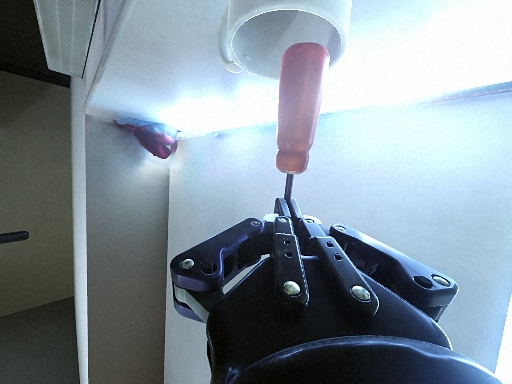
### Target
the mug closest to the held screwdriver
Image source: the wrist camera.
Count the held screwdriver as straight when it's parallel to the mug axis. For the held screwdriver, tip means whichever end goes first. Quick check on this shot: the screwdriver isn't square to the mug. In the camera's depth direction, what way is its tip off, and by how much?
Toward the camera, 9°

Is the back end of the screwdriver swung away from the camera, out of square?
Yes

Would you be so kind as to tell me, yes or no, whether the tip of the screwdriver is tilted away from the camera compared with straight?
No

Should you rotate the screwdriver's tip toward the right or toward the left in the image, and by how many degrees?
Toward the left, 2°

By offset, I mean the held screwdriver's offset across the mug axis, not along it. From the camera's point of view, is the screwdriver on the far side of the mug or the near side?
The near side

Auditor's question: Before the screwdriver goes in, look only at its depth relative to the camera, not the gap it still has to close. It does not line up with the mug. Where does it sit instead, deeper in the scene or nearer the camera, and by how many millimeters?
Nearer the camera, 16.2 mm

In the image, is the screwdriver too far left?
No

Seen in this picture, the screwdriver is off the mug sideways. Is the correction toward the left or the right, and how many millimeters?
Toward the left, 15.7 mm
